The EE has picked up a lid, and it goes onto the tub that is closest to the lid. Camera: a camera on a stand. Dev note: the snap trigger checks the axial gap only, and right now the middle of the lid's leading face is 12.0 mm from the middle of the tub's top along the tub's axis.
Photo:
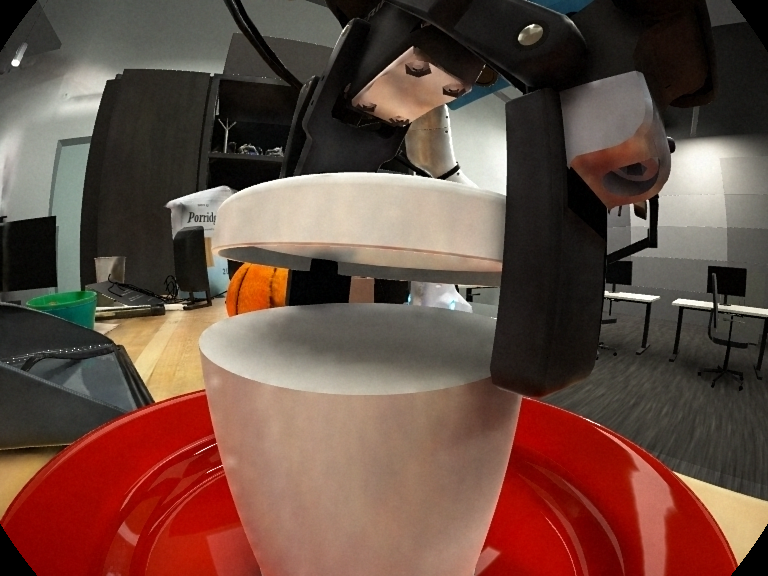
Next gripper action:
Swing the lid's upper end 4° left and 7° toward the camera, pivoting on its bottom. Move the lid 6 mm left and 2 mm toward the camera. Then push it straight on.
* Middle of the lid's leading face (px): (390, 273)
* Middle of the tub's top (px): (363, 325)
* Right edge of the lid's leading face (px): (543, 288)
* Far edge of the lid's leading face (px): (384, 280)
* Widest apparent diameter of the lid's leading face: 361 px
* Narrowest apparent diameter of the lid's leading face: 32 px
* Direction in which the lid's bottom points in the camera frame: [-0.09, 1.00, -0.02]
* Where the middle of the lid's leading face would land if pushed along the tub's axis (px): (389, 324)
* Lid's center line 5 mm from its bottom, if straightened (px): (390, 251)
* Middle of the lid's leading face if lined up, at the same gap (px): (364, 273)
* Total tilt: 8°
